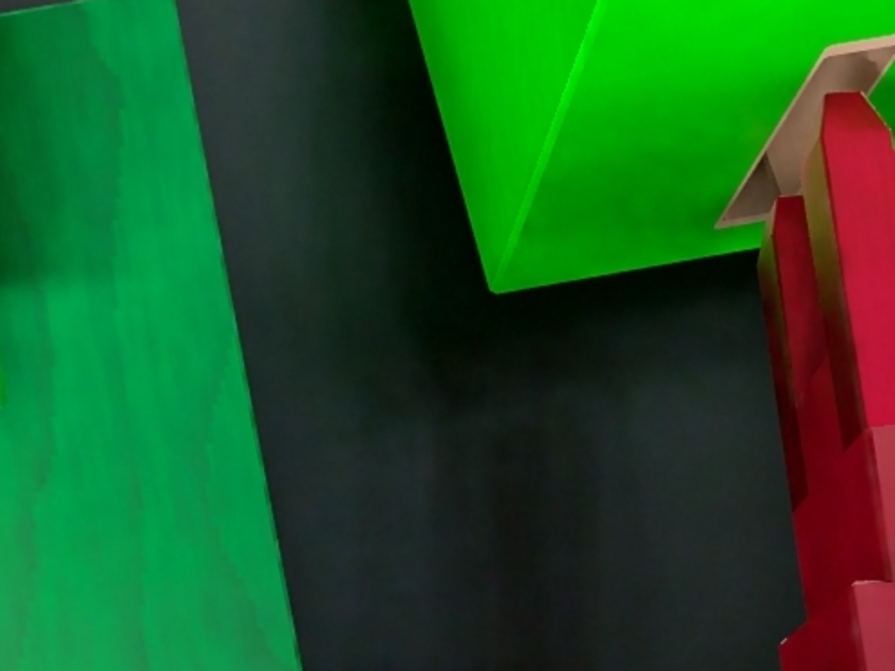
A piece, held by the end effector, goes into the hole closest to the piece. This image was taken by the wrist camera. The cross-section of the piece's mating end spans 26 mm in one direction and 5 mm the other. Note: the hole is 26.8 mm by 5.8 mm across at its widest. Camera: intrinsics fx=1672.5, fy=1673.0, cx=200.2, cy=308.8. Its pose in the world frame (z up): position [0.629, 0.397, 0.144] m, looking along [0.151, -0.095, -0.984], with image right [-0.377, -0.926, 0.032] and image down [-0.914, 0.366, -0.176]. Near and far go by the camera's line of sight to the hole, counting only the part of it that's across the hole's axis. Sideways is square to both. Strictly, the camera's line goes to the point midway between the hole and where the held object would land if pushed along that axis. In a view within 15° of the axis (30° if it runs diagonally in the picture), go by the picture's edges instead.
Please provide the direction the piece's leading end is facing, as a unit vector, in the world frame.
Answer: [0.92, -0.36, -0.17]

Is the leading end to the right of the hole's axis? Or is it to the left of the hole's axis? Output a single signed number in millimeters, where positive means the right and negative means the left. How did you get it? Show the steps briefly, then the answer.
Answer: Leading end at (810, 158), hole at (803, 140)
Gap along the axis ≈ 1.5 mm
Pushed straight in, it lands at (804, 141)
Its miss has a component of 0.6 px to the right
Scale that way ≈ 13.4 px/mm
Offset = 0.6 / 13.4 = 0.0 mm
=> 0.0

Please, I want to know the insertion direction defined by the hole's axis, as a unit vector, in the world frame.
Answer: [0.95, -0.20, -0.23]

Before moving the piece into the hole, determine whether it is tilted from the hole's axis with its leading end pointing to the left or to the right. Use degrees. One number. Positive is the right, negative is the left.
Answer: +10

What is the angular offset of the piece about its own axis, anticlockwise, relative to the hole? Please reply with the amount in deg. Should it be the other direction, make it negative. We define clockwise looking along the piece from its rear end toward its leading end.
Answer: +8

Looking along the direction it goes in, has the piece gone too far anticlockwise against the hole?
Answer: Yes

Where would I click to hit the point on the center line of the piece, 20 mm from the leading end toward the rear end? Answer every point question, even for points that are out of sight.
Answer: (848, 399)

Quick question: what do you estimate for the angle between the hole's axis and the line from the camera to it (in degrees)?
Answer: 67
